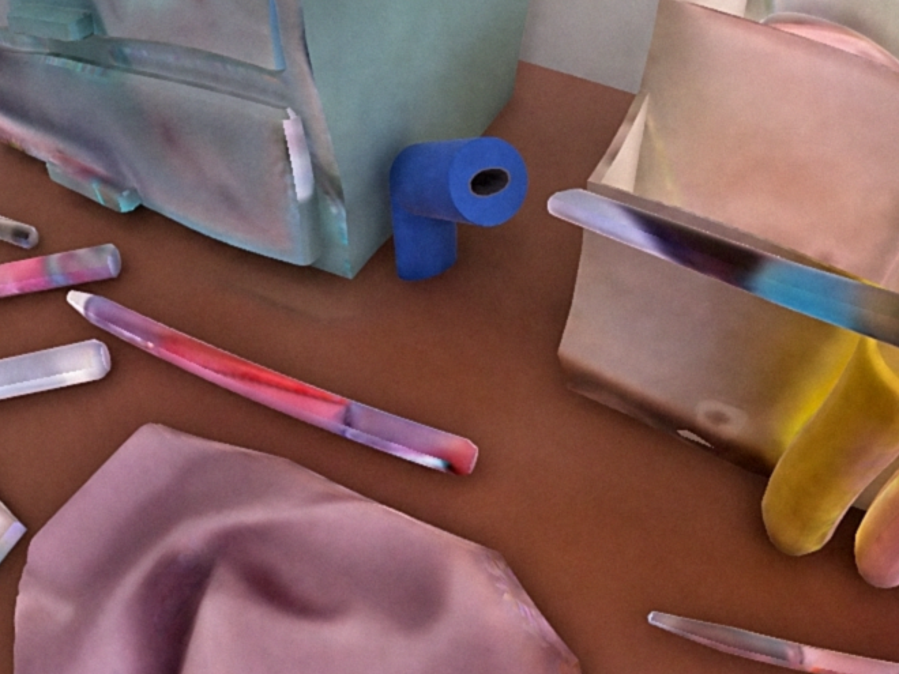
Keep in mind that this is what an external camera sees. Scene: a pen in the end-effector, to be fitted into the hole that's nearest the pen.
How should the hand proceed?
Tilt the pen's tail end 10.4° toward the top of the picture and 10.7° nearer to the camera, pivoting on its leading end. Move the pen 3 mm toward the top of the picture and 3 mm further from the camera. Then slide it straight in.
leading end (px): [560, 199]
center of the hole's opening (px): [489, 181]
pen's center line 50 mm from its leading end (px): [812, 285]
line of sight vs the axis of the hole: 27.7°
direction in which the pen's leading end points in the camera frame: [-0.68, -0.25, 0.69]
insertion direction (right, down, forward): [-0.56, -0.07, 0.83]
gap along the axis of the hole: 33 mm
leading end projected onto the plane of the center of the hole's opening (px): [476, 192]
